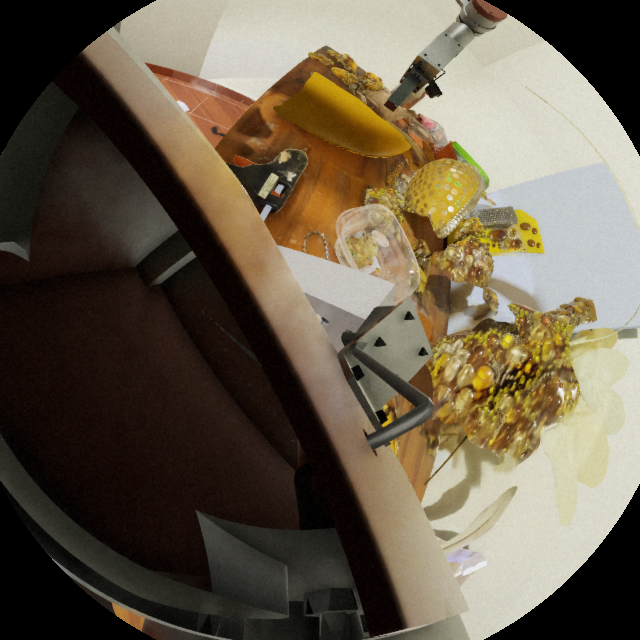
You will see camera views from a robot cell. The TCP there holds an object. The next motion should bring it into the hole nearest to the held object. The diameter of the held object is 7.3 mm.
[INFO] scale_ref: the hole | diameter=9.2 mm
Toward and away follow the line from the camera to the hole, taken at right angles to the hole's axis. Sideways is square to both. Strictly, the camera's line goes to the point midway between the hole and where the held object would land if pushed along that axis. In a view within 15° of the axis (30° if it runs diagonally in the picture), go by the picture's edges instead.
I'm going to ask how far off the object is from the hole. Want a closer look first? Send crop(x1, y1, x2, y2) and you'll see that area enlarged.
crop(270, 260, 370, 360)
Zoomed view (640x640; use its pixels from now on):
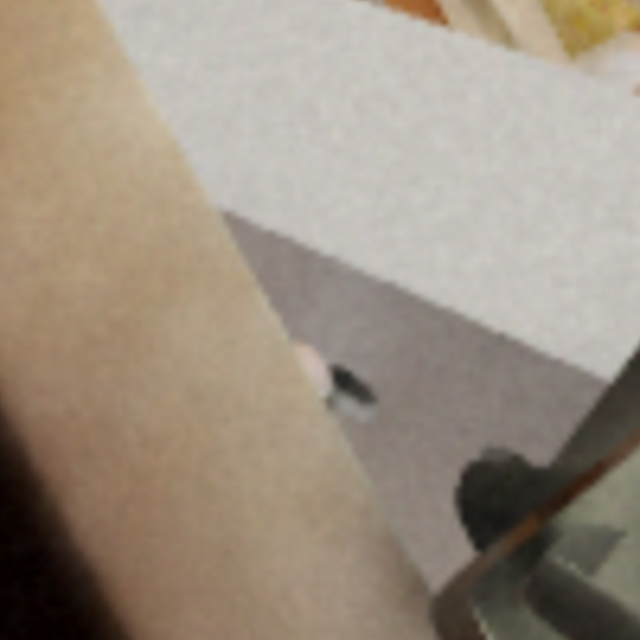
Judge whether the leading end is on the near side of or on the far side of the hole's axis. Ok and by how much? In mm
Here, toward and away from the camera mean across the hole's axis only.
near side, 1.3 mm
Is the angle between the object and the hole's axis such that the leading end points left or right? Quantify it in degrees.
Unclear from this view: somewhere between 4° left and 24° right. A closer look or another angle would help.
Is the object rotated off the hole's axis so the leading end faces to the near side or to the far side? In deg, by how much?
Can't tell exactly from this view: probably between 10° to the near side and 17° to the far side. A closer look or another angle would help.
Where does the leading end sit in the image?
(312, 366)
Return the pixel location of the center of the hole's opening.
(349, 394)
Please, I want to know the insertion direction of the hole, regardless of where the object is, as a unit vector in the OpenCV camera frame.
[0.61, -0.66, 0.44]
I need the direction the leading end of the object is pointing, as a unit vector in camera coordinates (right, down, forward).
[0.71, -0.53, 0.46]
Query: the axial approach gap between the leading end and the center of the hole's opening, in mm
1.3 mm
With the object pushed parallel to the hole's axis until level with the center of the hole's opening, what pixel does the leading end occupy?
(319, 359)
